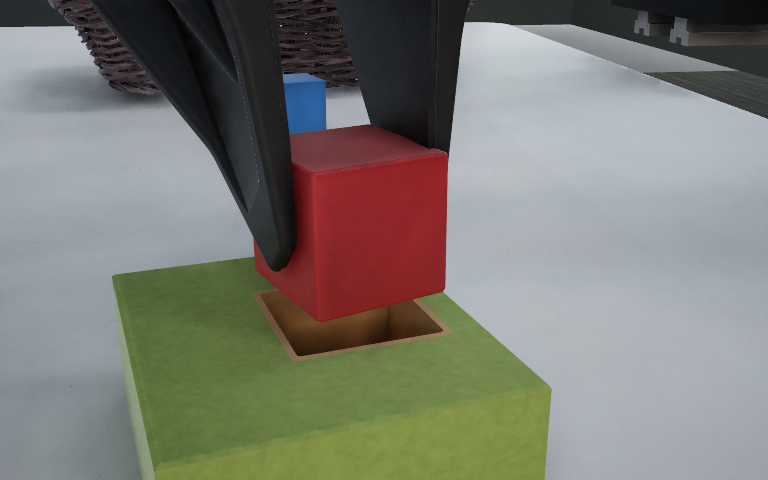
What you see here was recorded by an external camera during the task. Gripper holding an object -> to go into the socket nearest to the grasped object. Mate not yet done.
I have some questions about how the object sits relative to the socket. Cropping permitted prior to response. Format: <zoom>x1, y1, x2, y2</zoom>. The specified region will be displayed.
<zoom>140, 90, 490, 440</zoom>
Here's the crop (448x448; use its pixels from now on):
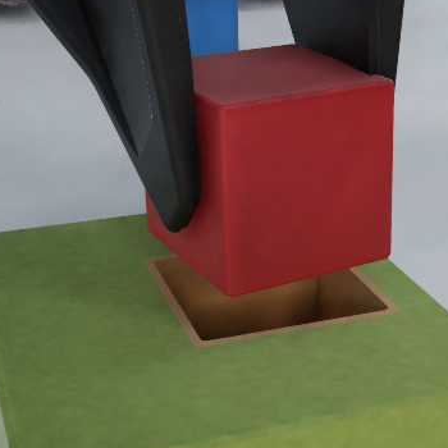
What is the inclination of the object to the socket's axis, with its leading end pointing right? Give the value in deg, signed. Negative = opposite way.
0.4
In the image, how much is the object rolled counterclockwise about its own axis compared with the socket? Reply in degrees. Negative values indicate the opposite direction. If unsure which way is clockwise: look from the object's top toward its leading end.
9.6
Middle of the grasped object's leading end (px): x=265, y=245
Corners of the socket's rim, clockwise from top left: x=152, y=261, x=316, y=237, x=390, y=309, x=202, y=341
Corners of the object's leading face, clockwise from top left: x=146, y=233, x=296, y=201, x=392, y=259, x=227, y=301
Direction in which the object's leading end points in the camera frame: [0.00, 0.94, 0.34]
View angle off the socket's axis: 65.3 deg
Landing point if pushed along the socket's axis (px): x=266, y=282
